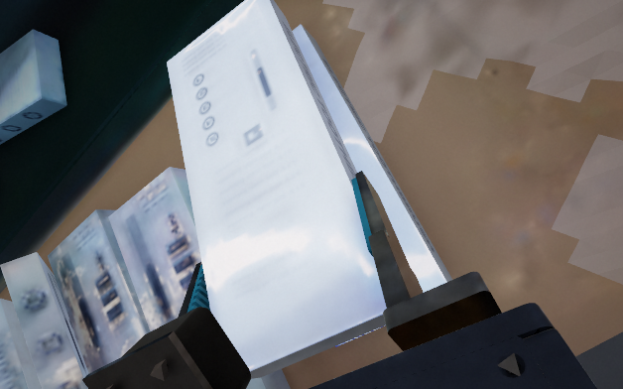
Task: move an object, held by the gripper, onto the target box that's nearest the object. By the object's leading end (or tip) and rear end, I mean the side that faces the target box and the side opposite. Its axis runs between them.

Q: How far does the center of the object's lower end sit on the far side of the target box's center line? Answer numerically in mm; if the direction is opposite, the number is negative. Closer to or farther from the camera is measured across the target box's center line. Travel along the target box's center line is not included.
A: +8.9

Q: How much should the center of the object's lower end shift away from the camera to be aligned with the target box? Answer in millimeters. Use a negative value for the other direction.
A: -8.9

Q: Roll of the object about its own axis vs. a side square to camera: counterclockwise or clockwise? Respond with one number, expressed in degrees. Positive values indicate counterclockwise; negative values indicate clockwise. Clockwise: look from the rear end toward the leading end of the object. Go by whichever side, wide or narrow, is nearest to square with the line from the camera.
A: -28

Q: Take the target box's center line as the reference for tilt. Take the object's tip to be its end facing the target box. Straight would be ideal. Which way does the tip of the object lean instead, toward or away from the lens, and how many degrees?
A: Toward the lens, 9°

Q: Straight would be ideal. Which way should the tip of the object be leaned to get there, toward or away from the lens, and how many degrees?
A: Away from the lens, 9°

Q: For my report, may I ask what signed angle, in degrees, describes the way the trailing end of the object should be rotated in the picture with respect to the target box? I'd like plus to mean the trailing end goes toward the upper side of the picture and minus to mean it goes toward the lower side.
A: -14°

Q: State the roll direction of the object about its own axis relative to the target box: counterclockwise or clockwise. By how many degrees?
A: Clockwise, 1°
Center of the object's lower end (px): (275, 164)
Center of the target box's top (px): (317, 178)
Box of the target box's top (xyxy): [215, 22, 456, 348]
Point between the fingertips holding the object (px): (282, 233)
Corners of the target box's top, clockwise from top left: (215, 92), (300, 22), (456, 296), (335, 348)
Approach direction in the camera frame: [0.41, 0.05, 0.91]
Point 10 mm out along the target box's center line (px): (311, 176)
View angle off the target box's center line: 24°
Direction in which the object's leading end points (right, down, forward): [0.46, 0.32, 0.83]
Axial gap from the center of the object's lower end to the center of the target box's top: 47.1 mm
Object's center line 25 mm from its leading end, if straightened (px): (253, 159)
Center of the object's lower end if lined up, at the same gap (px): (286, 170)
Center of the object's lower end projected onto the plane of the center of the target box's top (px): (306, 173)
